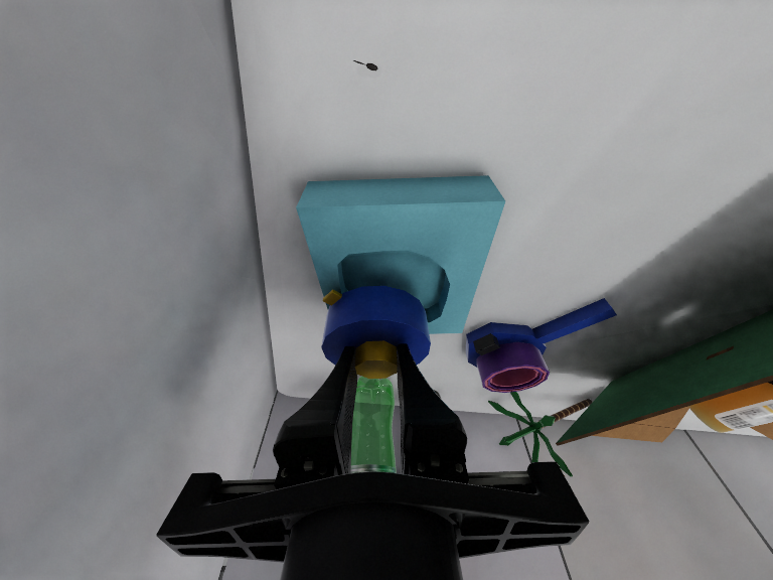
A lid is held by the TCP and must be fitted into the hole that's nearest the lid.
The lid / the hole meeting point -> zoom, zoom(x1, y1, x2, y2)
zoom(250, 190, 530, 470)
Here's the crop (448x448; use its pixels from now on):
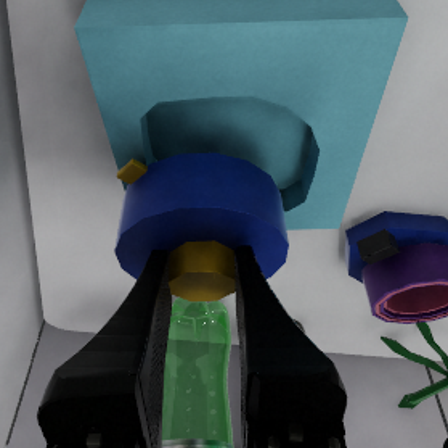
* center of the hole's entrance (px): (231, 164)
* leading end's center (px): (202, 205)
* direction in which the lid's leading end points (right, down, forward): [-0.02, -0.74, 0.67]
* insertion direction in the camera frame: [-0.01, -0.73, 0.69]
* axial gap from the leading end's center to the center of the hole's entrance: 3.5 mm
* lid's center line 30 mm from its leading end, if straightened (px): (201, 265)
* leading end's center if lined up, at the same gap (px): (232, 171)
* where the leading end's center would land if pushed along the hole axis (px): (202, 199)
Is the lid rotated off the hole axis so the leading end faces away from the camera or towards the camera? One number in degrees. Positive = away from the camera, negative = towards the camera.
-0.9
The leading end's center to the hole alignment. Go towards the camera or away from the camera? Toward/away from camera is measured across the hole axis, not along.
towards
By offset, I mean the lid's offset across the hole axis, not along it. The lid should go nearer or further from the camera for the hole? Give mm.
Nearer, 23.5 mm.
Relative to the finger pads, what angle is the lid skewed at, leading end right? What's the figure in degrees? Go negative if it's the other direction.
-0.4
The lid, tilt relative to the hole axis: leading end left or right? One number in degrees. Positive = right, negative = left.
-0.8
